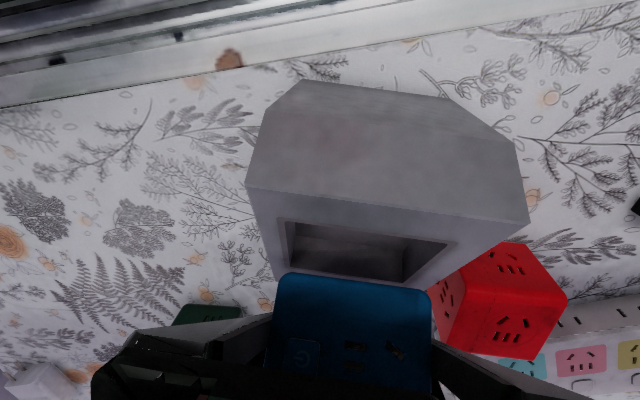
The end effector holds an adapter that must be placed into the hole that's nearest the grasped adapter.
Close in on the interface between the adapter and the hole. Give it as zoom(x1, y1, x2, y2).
zoom(100, 40, 460, 400)
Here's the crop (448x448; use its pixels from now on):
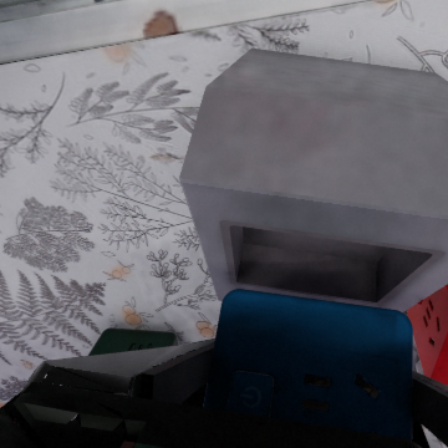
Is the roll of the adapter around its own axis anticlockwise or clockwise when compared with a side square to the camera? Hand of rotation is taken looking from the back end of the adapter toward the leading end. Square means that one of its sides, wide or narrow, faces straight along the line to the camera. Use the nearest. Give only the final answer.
clockwise
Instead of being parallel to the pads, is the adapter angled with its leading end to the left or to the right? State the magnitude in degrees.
0°
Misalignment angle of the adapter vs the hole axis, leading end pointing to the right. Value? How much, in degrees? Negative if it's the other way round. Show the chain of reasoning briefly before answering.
Leading end at x=311, y=307
30 mm back along its center line: x=302, y=394
If it were straight, that would be at x=304, y=394
The difference has a component of 1.3 px to the left
At about 2.89 px/mm, that's 1.3 / 2.89 = 0.4 mm
Its back end leans asin(0.4 / 30) = 1° that way, so its leading end points to the right
Answer: 1
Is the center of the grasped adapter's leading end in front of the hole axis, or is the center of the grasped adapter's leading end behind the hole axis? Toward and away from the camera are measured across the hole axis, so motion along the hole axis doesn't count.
behind
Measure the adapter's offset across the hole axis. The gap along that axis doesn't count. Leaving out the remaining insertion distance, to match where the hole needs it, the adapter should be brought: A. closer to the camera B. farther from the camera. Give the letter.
A
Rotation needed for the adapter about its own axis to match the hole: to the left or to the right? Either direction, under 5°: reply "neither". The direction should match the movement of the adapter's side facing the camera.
neither
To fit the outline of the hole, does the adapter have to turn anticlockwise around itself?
no
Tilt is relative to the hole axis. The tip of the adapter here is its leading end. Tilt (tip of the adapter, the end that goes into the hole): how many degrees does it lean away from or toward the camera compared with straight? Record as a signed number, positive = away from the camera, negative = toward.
-8°
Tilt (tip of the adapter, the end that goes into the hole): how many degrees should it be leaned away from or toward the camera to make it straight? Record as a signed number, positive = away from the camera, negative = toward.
8°
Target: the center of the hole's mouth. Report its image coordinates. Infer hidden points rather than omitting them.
x=316, y=270
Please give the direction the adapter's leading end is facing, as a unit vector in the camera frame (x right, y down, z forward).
[0.14, -0.93, 0.35]
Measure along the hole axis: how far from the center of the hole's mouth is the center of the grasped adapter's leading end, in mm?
12.5 mm
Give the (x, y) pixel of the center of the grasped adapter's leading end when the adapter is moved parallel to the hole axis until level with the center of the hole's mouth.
x=314, y=276
